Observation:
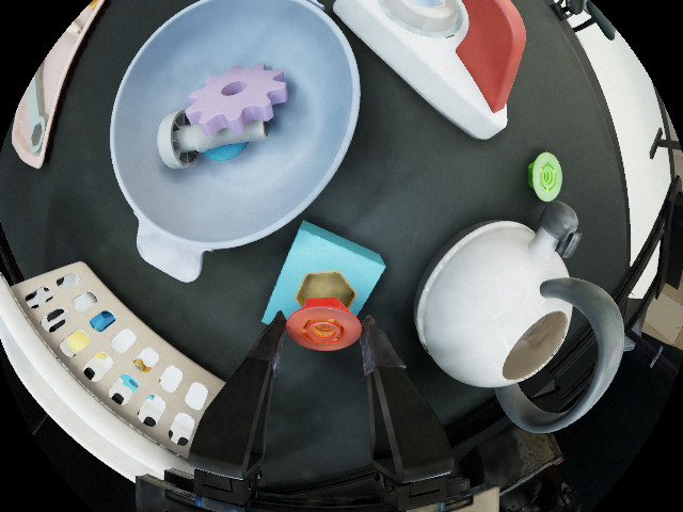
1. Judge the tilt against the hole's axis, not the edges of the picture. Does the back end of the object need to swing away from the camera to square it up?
No
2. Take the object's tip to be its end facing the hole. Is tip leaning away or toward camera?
toward
